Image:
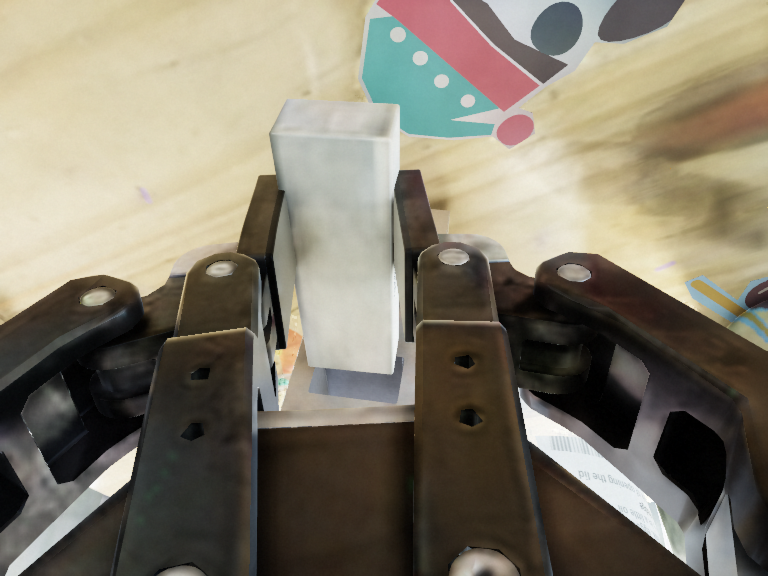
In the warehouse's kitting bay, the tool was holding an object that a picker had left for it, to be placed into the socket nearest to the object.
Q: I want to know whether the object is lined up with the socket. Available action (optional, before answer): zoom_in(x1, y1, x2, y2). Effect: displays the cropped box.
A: zoom_in(100, 60, 520, 480)
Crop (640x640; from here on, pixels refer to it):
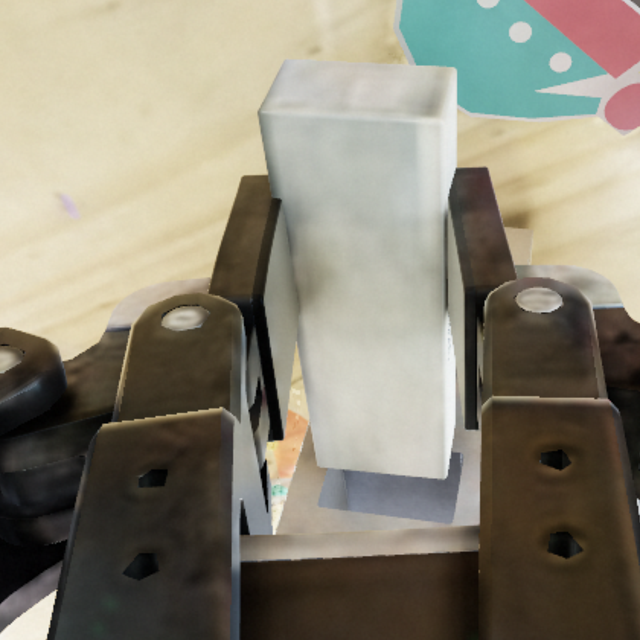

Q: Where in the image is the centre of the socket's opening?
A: [392, 479]

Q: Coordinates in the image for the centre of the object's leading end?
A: [387, 443]

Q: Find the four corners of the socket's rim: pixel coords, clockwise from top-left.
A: [335, 437], [464, 453], [452, 524], [316, 506]

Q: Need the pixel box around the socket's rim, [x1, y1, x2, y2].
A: [316, 437, 464, 524]

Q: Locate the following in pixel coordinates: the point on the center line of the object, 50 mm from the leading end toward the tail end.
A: [371, 237]

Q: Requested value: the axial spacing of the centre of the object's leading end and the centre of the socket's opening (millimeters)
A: 3 mm

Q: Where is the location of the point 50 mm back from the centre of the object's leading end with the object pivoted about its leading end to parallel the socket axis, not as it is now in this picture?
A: [367, 253]

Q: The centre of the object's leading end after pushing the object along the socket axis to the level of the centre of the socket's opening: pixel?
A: [388, 452]

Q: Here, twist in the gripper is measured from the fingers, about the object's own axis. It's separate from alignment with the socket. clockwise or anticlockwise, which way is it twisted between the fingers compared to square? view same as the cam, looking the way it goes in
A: clockwise

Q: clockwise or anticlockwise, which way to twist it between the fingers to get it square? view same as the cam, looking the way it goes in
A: anticlockwise

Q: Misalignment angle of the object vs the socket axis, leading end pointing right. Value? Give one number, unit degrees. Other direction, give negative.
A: -1

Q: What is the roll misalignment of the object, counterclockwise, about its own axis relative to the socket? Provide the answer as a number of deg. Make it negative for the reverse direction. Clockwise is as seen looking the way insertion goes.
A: 2

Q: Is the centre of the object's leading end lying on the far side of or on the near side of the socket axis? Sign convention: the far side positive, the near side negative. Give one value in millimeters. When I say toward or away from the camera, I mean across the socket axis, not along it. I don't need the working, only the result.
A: 6

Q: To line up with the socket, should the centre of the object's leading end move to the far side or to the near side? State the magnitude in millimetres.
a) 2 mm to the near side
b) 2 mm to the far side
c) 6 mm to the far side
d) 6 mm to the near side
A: d

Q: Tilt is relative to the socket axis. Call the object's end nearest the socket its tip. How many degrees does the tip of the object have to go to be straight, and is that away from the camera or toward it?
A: 4°, away from the camera

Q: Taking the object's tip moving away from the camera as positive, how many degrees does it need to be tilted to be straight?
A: 4°

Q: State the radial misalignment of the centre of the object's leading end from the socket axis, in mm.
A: 6 mm
